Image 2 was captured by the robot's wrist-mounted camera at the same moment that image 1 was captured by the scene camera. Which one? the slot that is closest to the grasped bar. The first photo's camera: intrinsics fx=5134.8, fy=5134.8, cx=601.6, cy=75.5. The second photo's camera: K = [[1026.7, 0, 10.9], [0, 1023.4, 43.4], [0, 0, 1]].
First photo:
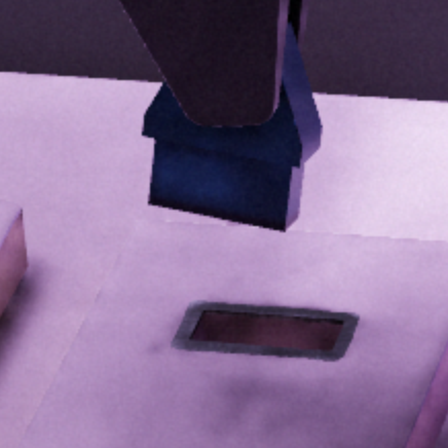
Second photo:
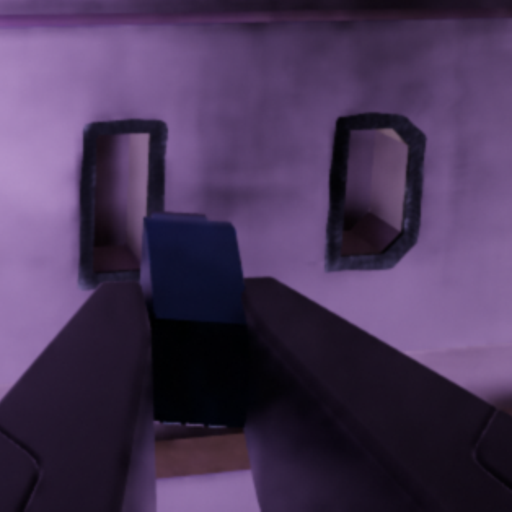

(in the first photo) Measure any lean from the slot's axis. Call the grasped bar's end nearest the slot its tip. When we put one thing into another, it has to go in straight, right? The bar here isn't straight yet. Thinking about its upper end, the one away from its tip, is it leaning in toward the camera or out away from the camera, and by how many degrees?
Out away from the camera, 11.3 degrees.
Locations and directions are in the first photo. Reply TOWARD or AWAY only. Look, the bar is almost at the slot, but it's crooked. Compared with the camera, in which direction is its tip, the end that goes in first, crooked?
TOWARD
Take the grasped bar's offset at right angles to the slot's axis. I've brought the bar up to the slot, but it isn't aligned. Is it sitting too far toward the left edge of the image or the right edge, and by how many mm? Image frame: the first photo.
The left edge, 4.3 mm
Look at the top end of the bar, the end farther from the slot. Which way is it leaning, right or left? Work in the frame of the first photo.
Right
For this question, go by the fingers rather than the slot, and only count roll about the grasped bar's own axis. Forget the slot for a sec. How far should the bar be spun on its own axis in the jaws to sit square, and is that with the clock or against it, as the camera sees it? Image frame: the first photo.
5.8 degrees against the clock
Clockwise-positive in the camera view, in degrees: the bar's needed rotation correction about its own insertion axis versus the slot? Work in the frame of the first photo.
-2.5°
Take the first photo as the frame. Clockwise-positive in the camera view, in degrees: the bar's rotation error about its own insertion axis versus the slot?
2.5°
